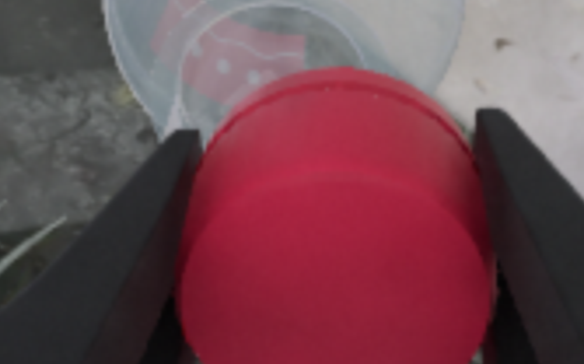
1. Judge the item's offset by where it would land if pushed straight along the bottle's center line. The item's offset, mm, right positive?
8.6 mm
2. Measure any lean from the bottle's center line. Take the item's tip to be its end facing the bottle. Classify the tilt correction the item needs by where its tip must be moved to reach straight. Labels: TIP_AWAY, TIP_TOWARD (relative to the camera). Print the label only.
TIP_AWAY
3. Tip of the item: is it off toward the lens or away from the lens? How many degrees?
Toward the lens, 3°
